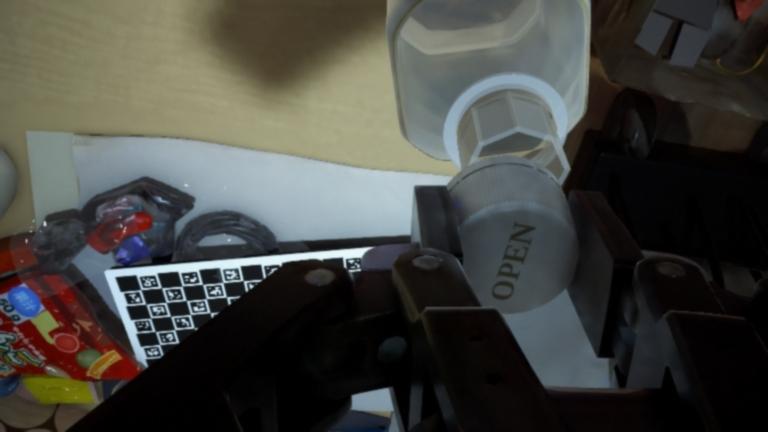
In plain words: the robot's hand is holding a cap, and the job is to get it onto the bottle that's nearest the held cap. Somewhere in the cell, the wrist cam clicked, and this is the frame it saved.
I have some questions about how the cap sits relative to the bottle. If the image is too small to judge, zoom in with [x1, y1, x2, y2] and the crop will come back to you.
[350, 30, 630, 310]
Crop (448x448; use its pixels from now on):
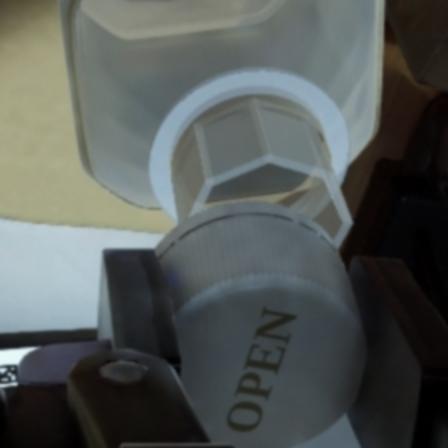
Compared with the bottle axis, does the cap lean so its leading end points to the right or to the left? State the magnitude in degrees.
left, 1.3°
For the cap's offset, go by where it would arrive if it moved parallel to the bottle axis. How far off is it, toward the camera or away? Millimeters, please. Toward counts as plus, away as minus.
-6.6 mm
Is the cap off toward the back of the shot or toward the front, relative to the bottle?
Toward the back
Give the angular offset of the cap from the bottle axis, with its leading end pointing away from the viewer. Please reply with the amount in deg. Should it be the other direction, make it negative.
6.8
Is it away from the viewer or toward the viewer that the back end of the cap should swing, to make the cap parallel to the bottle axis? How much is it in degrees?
away, 6.8°
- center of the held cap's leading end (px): (241, 293)
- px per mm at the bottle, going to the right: 6.7
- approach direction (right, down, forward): [0.00, -0.60, 0.80]
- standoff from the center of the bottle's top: 5.5 mm
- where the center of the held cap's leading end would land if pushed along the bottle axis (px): (236, 271)
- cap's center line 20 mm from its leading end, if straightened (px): (260, 380)
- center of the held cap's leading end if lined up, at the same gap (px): (272, 249)
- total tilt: 6.9°
